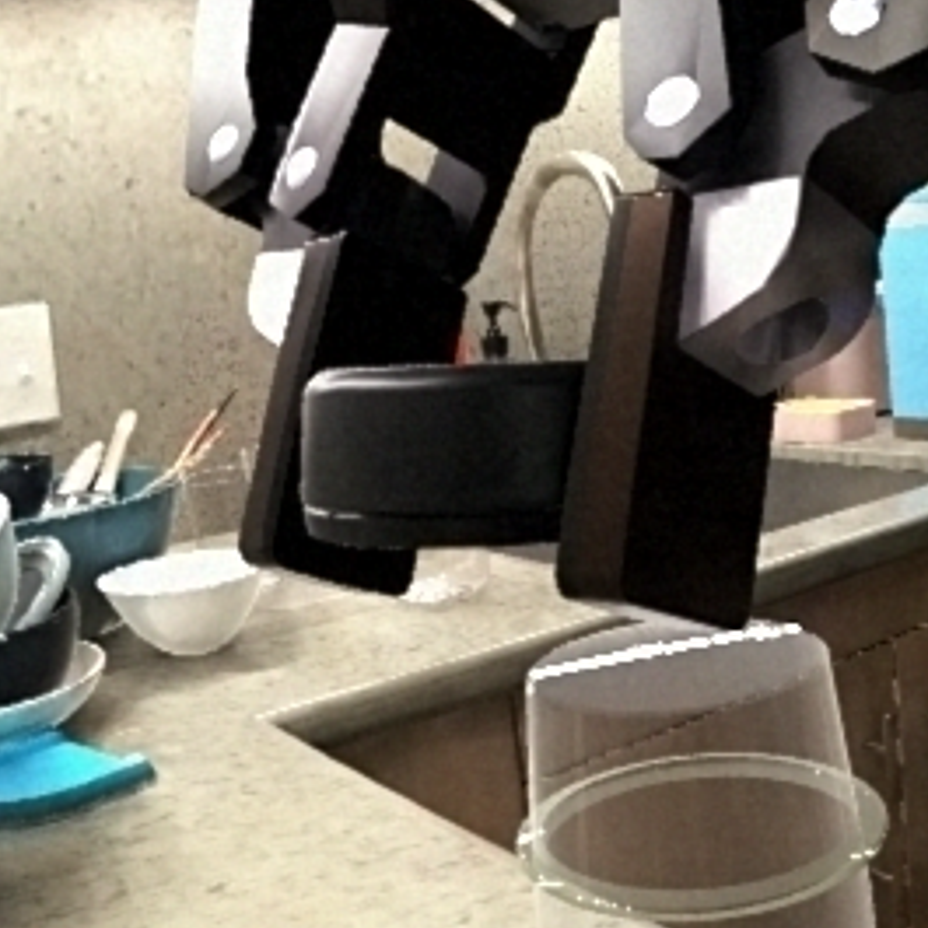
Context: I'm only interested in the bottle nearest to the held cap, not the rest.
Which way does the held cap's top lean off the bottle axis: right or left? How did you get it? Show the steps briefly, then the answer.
Leading end at [498, 522]
10 mm back along its center line: [493, 425]
If it were straight, that would be at [487, 426]
The difference has a component of 5.6 px right
At about 9.74 px/mm, that's 5.6 / 9.74 = 0.6 mm
Its top leans asin(0.6 / 10) = 3° that way, so its leading end points left
So: Right
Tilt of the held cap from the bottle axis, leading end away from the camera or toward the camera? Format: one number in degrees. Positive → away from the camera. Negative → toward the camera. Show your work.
If it were straight, the held cap would be seen about 79° from end-on
It's seen about 84° from end-on
Its top leans 84 - 79 = 5° away from the camera, so its leading end points toward the camera
So: -5
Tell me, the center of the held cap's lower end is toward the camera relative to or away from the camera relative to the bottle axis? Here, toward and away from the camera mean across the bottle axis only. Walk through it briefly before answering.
Leading end at [498, 522], bottle at [677, 658]
Gap along the axis ≈ 14.7 mm
Pushed straight on, it lands at [515, 659]
Its miss has a component of 17.4 px away from the camera
Scale that way ≈ 2.86 px/mm
Offset = 17.4 / 2.86 = 6.1 mm
So: Away
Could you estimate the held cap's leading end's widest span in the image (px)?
383 px
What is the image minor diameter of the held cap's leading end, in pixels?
44 px
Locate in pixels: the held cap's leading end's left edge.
[308, 530]
